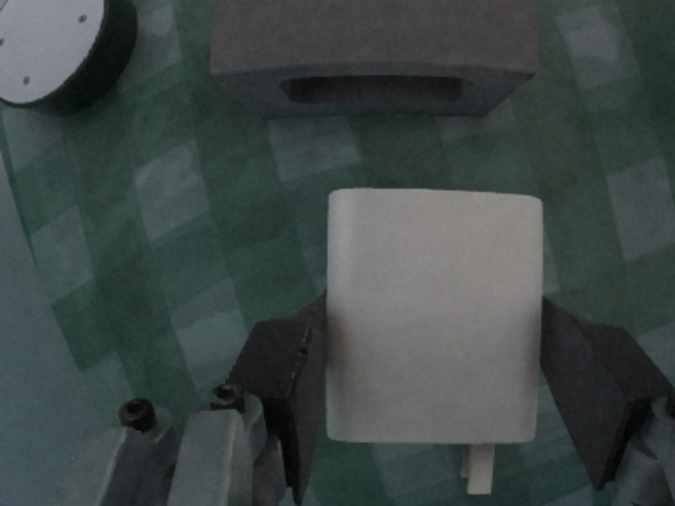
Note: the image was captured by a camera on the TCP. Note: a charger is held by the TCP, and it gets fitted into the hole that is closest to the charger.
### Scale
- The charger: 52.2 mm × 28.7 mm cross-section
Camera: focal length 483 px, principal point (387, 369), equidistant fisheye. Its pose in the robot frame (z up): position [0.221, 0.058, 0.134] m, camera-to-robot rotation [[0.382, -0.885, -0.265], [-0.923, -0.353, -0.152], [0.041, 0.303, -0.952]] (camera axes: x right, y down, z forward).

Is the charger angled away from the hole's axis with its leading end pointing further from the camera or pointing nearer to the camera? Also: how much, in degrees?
10.5 degrees further
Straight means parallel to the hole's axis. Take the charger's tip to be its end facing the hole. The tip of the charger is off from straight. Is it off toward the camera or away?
away
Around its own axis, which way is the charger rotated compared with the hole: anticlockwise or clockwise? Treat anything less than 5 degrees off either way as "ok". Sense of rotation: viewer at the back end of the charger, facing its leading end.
ok
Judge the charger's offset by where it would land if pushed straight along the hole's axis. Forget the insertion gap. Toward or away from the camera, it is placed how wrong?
Too much toward the camera
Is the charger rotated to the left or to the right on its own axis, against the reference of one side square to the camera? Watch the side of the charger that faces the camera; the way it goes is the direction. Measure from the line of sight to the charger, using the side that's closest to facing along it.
right
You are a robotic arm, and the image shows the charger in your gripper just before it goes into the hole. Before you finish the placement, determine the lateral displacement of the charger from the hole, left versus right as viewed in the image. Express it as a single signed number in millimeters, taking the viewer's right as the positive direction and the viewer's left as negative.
+16 mm
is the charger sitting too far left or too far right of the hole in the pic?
too far right
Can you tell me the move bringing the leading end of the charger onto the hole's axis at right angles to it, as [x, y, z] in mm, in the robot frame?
[-5.6, 13.2, -17.1]
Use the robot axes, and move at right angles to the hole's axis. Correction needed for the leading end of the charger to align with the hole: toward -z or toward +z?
-z
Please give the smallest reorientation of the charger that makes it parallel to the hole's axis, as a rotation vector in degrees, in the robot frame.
[4, -10, 2]
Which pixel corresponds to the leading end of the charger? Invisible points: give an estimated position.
(434, 202)
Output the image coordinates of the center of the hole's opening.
(376, 89)
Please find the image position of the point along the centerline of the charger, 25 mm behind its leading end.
(433, 298)
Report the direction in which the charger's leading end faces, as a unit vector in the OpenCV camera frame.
[0.01, -0.99, -0.13]
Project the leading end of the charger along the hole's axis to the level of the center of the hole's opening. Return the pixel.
(433, 73)
